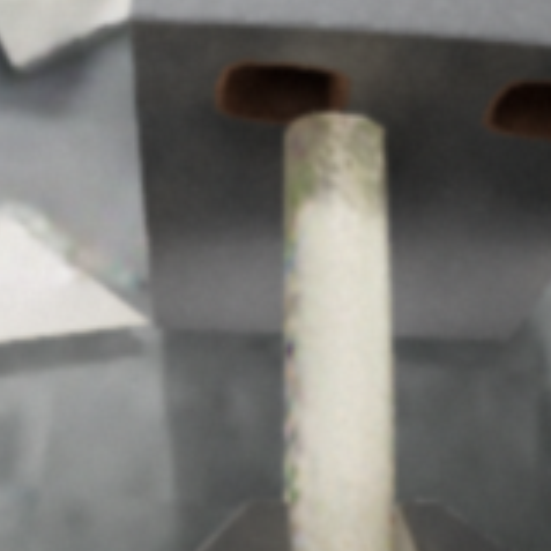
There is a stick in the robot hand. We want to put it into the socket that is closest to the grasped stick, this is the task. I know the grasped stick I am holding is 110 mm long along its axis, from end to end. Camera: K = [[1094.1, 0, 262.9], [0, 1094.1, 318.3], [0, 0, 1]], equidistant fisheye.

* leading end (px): (333, 126)
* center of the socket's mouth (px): (282, 94)
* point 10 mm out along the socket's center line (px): (281, 169)
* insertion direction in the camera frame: [0.01, -0.93, 0.37]
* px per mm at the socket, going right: 8.7
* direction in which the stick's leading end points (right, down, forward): [0.00, -0.96, 0.28]
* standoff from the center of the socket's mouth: 3.2 mm
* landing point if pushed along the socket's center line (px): (332, 102)
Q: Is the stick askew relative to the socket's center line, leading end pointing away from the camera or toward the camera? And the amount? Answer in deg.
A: toward, 6°
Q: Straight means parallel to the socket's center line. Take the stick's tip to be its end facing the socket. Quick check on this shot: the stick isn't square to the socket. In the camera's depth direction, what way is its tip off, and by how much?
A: Toward the camera, 6°
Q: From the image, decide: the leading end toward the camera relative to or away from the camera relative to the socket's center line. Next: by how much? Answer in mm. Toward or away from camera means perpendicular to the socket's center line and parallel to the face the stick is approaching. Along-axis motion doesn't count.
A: away, 1.8 mm
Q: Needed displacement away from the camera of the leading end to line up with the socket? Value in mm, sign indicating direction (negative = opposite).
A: -1.8
